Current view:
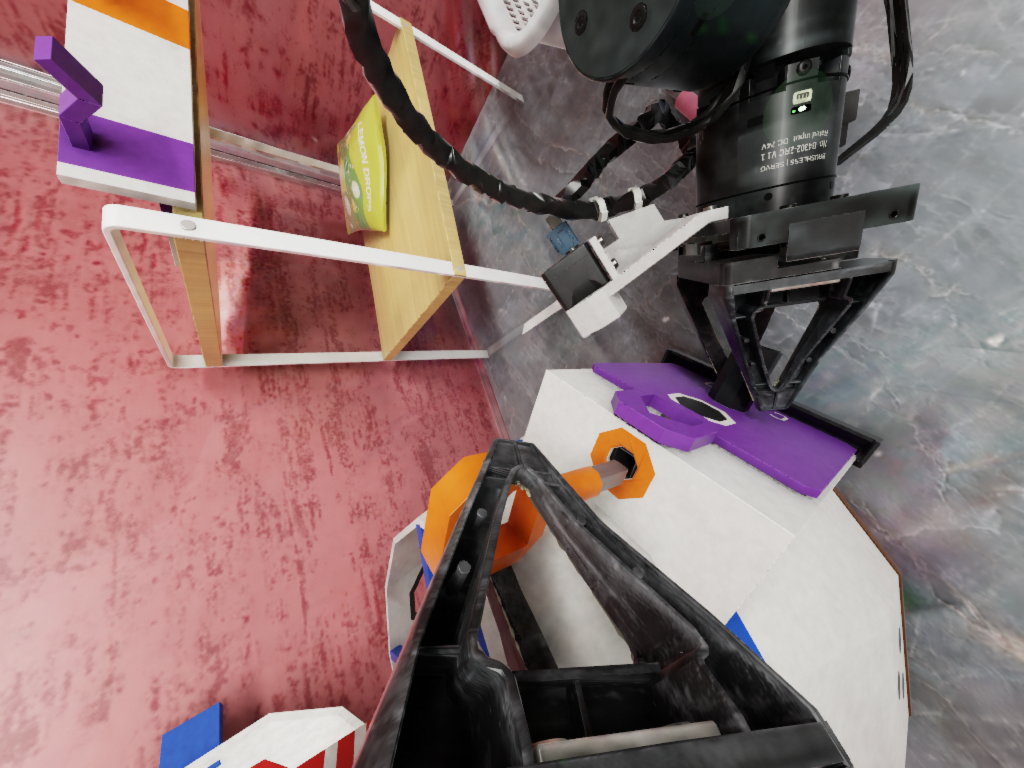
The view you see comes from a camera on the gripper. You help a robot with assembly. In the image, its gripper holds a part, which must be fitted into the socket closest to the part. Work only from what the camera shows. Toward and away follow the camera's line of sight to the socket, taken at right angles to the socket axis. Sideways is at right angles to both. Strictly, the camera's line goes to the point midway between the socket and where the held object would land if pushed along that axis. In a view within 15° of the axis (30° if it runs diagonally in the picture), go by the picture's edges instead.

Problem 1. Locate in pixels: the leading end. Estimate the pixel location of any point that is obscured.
[621, 470]
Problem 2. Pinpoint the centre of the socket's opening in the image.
[620, 463]
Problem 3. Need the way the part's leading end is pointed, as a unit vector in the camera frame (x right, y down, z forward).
[0.79, -0.05, 0.62]
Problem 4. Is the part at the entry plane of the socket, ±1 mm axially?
no
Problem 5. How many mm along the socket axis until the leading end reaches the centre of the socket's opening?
4.5 mm
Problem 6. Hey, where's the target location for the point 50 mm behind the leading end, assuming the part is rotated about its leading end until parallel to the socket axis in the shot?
[542, 498]
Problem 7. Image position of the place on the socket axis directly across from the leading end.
[614, 465]
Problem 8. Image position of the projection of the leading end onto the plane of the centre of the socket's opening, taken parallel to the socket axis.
[627, 468]
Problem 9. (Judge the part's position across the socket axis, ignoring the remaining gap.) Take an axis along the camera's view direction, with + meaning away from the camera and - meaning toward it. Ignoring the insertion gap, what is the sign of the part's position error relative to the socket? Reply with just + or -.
-
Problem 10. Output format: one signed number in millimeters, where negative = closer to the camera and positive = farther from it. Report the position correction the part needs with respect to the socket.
2.6
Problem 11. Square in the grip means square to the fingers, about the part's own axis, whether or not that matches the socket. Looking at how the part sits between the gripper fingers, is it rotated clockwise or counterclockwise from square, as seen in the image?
Counterclockwise
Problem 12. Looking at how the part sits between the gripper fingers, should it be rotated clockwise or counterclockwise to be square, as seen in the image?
Clockwise
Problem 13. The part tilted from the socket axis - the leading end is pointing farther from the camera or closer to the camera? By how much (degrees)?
closer, 1°
